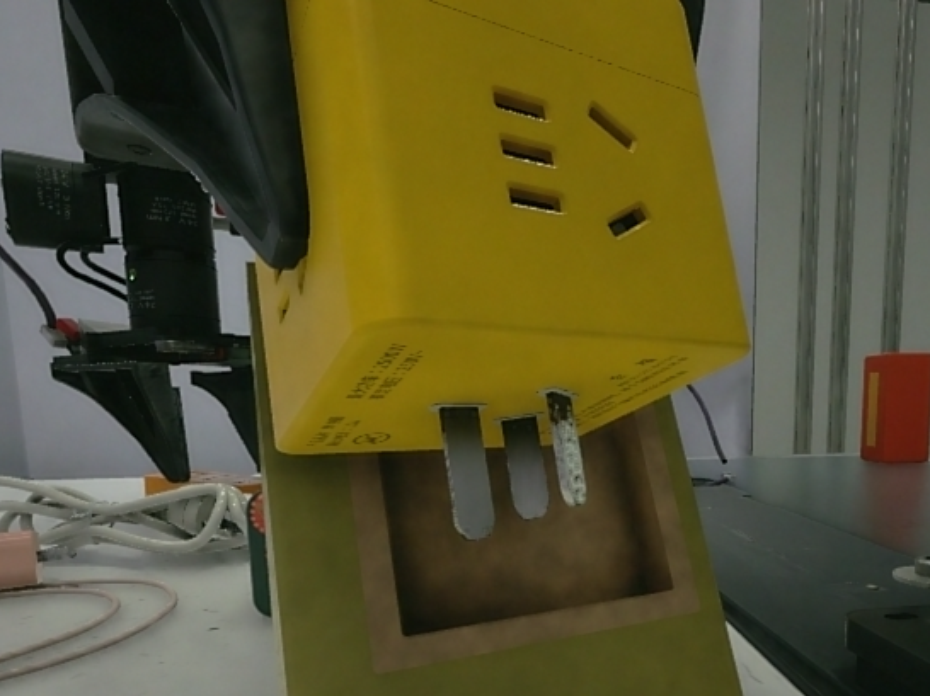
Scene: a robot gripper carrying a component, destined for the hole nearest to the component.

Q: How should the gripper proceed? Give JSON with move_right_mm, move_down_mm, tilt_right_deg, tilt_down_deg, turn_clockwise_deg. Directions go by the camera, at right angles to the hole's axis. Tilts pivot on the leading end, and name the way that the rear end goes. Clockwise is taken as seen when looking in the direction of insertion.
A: {"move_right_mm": 28.4, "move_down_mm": 27.8, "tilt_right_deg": -9, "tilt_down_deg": -4, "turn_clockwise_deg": 1}
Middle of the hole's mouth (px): [526, 474]
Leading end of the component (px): [415, 310]
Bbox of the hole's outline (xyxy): [363, 347, 674, 637]
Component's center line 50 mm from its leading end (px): [533, 167]
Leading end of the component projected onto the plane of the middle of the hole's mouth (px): [405, 336]
